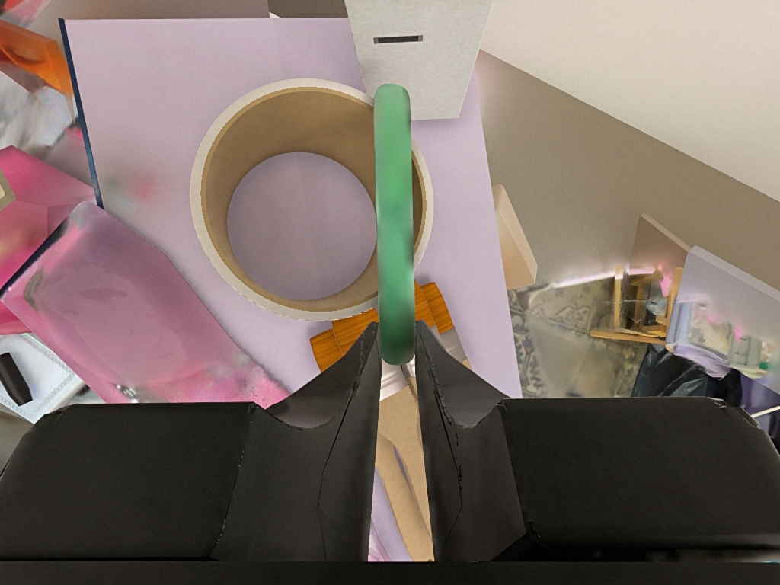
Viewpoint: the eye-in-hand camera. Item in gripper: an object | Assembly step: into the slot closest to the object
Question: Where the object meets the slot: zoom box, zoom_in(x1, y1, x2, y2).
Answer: zoom_in(300, 0, 530, 230)
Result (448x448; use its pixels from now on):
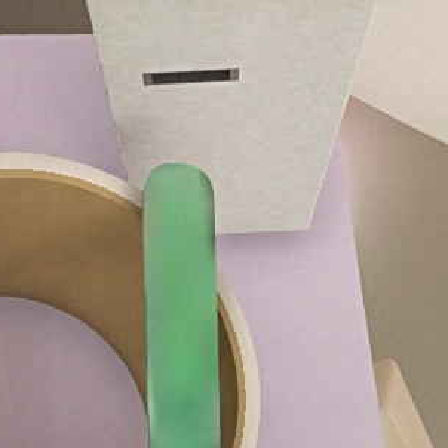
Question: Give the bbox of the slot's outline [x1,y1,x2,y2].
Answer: [151, 69, 230, 84]
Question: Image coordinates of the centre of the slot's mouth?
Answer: [190, 77]
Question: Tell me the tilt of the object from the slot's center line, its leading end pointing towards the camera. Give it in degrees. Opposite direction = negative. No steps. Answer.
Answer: 0
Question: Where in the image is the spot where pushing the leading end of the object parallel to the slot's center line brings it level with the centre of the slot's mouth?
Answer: [175, 76]
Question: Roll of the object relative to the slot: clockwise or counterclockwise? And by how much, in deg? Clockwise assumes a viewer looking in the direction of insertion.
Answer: 14 degrees clockwise
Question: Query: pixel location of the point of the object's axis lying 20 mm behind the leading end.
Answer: [180, 276]
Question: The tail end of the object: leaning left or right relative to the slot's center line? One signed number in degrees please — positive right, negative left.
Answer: 0
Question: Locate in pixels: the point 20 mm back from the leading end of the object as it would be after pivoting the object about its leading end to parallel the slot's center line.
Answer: [180, 276]
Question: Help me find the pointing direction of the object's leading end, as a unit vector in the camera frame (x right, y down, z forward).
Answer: [-0.02, -1.00, -0.03]
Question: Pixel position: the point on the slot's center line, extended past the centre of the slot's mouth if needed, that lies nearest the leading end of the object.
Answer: [193, 165]
